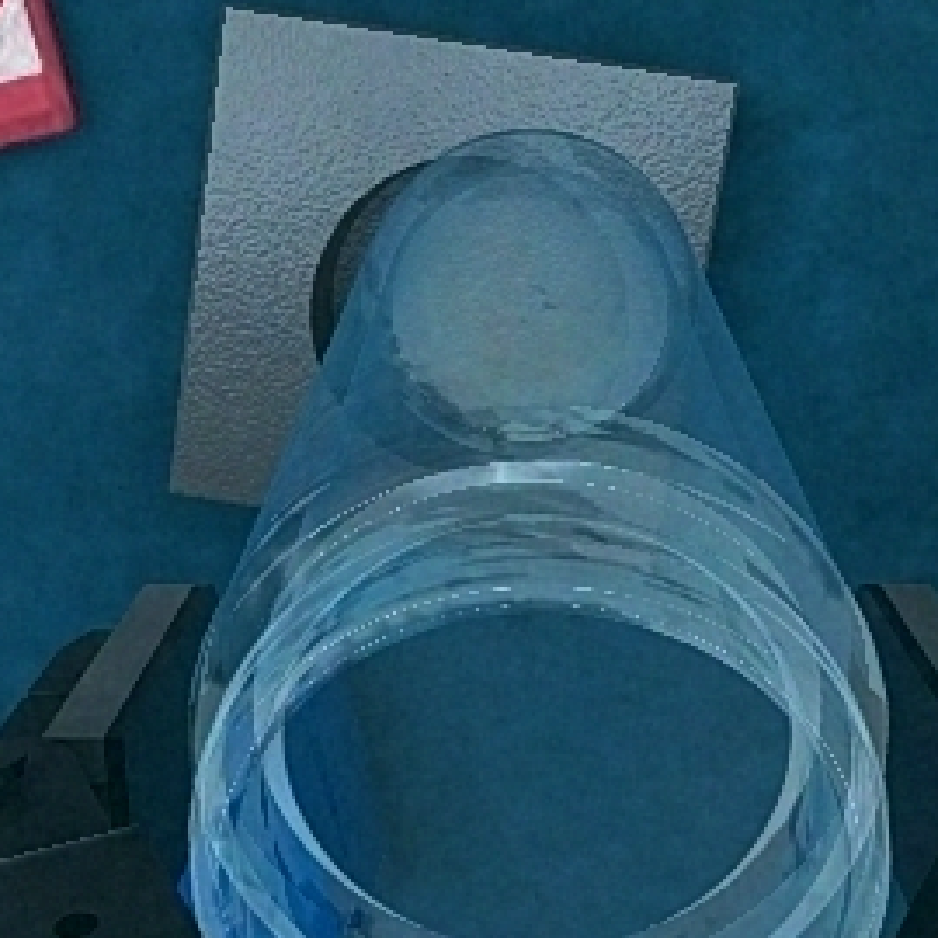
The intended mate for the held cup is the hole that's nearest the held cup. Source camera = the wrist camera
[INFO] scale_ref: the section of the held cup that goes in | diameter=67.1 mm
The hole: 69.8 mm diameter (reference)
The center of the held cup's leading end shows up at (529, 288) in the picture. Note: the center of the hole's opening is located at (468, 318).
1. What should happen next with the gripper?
Tilt the held cup's tail end 4° left and 10° up in the image, pivoting on its leading end. Shift the held cup 14.2 mm left and 8.0 mm down in the image. Then guide it straight in.
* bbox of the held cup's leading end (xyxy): [370, 127, 690, 437]
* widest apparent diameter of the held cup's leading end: 321 px
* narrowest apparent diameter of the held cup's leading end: 308 px
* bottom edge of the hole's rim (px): (468, 474)
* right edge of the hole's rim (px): (628, 319)
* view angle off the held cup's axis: 16°
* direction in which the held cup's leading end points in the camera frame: [0.01, -0.35, 0.94]
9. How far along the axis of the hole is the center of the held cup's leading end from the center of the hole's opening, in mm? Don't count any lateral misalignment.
Can't tell exactly when looking along the axis: probably 8 to 41 mm. A look from the side would help.
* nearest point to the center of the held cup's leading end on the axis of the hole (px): (461, 326)
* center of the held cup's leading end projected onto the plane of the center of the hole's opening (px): (533, 282)
